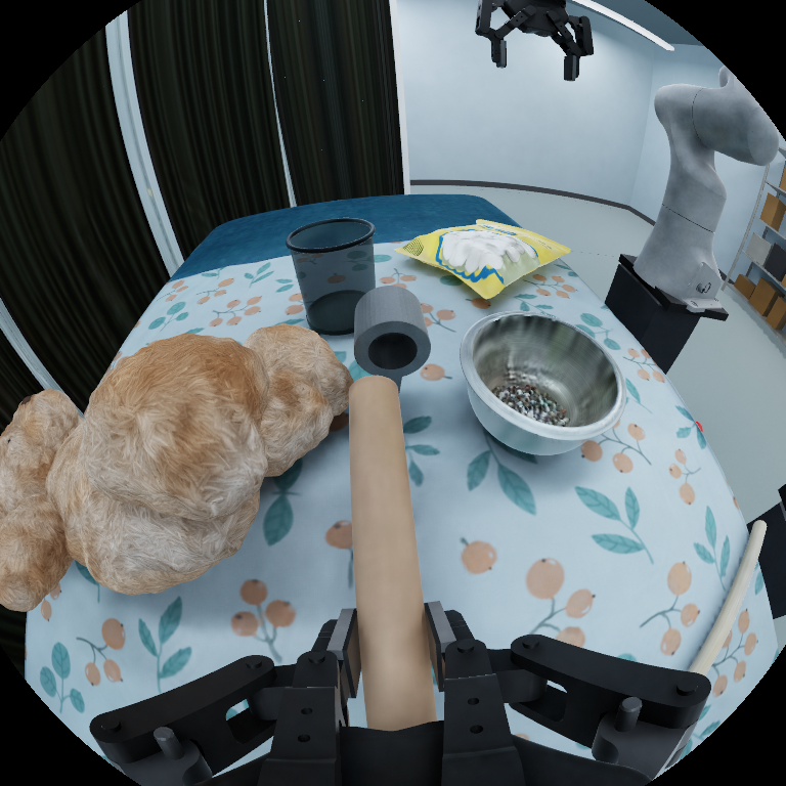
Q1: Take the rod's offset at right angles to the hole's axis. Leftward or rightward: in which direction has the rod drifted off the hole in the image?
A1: Leftward

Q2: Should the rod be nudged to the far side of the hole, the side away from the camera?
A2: Yes

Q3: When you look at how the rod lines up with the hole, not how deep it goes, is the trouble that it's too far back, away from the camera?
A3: No

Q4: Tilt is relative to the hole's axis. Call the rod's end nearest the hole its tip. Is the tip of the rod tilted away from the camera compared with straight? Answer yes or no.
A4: no
